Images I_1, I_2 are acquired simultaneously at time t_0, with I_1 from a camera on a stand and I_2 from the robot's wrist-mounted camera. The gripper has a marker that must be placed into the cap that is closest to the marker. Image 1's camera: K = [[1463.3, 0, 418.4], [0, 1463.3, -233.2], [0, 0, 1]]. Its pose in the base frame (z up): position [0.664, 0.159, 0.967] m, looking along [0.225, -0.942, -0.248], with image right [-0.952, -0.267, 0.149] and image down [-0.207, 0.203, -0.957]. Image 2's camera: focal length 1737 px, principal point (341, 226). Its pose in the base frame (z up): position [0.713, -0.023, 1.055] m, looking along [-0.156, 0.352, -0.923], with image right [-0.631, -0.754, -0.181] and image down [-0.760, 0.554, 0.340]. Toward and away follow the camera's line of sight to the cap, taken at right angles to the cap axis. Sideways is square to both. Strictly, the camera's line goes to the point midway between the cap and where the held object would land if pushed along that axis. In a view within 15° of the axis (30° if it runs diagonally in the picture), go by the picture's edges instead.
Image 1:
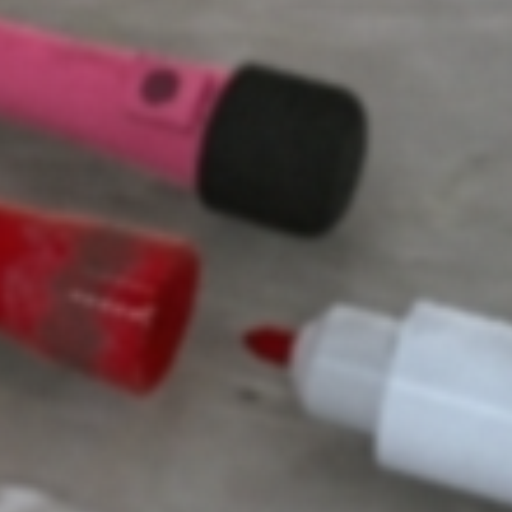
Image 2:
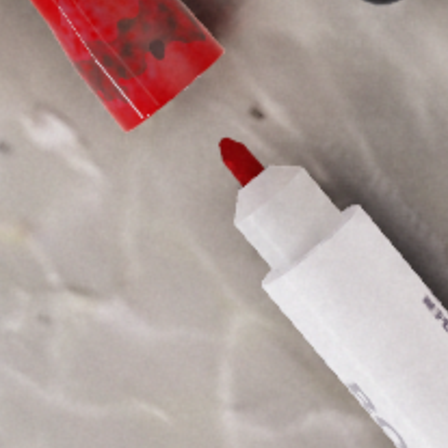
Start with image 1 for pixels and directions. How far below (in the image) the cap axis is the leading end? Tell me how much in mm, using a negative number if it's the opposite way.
-1
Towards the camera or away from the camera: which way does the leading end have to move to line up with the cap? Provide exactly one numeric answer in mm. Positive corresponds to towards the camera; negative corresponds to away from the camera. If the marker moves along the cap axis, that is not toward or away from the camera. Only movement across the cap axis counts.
0
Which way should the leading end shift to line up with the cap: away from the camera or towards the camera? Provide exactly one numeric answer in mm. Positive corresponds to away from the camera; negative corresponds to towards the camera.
0
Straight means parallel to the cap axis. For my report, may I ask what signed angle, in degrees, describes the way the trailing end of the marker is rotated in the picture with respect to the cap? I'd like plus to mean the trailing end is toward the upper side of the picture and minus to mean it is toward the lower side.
+1.6°
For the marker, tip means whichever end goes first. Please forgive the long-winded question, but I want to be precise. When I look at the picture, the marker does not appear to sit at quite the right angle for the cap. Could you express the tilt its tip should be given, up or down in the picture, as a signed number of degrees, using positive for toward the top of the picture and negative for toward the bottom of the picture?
+1.6°
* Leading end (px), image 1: (241, 336)
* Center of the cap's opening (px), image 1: (169, 320)
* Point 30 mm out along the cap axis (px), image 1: (484, 420)
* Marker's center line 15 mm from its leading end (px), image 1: (399, 381)
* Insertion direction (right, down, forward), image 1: [-0.95, -0.21, 0.23]
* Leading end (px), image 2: (221, 138)
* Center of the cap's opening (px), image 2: (176, 92)
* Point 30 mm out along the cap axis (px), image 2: (352, 302)
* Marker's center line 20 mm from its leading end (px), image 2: (338, 279)
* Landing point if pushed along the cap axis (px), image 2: (180, 89)
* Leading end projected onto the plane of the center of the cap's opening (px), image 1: (173, 314)
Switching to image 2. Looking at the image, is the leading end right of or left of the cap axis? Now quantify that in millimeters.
1 mm right
